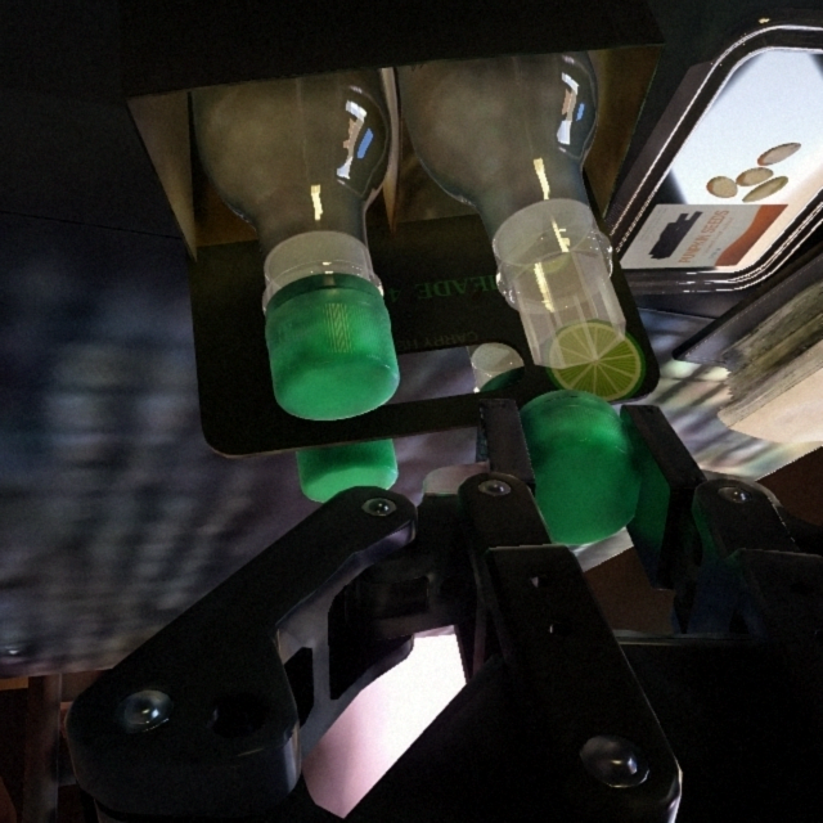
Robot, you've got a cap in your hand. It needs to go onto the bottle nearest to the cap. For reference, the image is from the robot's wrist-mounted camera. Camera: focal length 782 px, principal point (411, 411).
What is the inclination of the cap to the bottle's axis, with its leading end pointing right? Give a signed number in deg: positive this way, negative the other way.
0
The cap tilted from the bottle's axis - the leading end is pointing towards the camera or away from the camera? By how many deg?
Away, 35°
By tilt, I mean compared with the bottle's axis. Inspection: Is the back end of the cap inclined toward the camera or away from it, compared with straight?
The back end is inclined 35° toward the camera.
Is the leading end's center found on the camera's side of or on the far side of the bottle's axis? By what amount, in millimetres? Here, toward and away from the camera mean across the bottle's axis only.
Far side, 11.4 mm
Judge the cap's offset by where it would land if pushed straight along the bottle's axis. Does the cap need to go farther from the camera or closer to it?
Closer to the camera, by 11.4 mm.
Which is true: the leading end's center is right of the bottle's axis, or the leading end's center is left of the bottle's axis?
Left
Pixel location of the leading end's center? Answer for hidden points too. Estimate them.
(564, 440)
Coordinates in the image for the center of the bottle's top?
(578, 343)
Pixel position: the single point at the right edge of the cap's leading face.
(622, 423)
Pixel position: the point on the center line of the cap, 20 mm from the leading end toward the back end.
(578, 495)
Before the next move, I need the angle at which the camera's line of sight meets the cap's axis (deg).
33°
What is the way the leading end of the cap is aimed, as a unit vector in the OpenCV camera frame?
[0.03, -0.50, 0.87]
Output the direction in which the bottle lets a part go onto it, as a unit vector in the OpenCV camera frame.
[-0.18, -0.88, 0.44]
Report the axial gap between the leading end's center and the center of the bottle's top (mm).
15.5 mm
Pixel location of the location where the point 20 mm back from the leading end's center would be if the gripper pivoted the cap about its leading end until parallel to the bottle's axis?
(590, 527)
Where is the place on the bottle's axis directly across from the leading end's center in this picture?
(600, 408)
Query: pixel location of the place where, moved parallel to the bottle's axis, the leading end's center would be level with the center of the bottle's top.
(545, 378)
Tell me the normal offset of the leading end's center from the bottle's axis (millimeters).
14.5 mm
